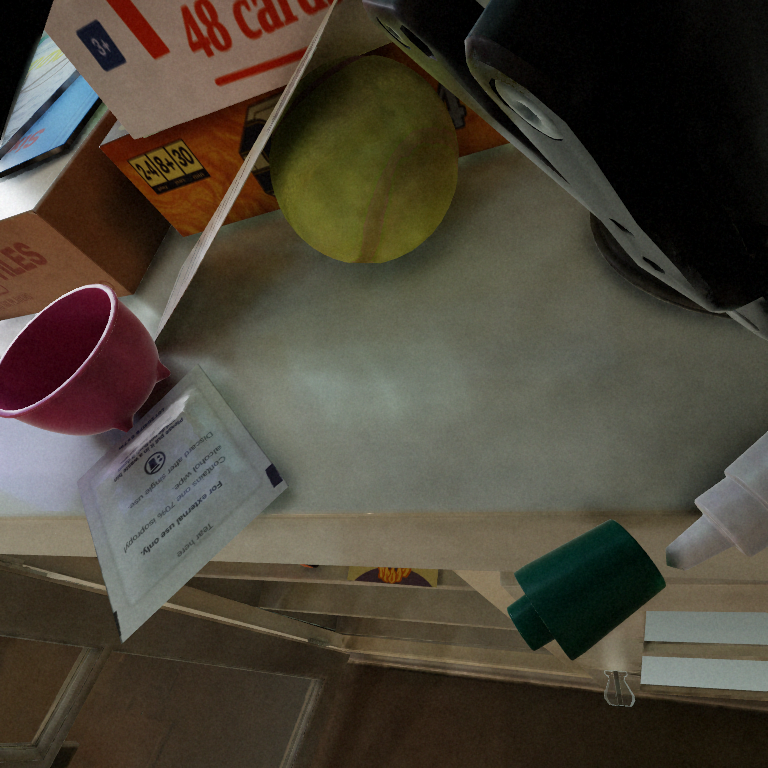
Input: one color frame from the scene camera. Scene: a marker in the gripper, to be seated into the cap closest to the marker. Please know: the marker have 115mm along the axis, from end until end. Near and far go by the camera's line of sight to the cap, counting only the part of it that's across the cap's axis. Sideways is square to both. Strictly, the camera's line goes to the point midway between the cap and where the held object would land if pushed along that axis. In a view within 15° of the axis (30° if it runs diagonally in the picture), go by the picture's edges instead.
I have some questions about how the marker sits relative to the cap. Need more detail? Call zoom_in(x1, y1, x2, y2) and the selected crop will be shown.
zoom_in(540, 490, 760, 710)
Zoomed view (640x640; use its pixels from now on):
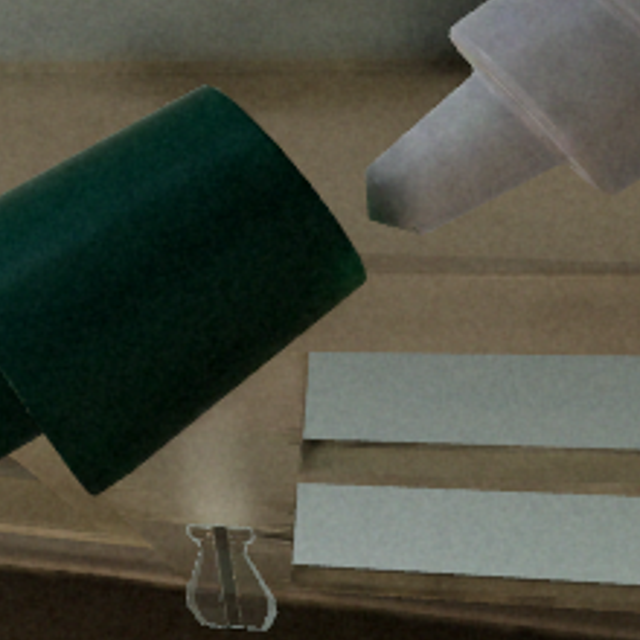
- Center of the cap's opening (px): [283, 178]
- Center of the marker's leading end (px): [368, 219]
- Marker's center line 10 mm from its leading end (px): [496, 131]
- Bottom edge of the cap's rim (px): [356, 267]
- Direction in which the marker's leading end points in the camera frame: [-0.72, 0.66, 0.22]
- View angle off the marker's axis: 87 degrees
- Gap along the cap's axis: 2.9 mm
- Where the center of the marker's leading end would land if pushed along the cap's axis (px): [332, 243]

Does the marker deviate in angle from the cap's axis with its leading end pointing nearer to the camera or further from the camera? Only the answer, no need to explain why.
Further
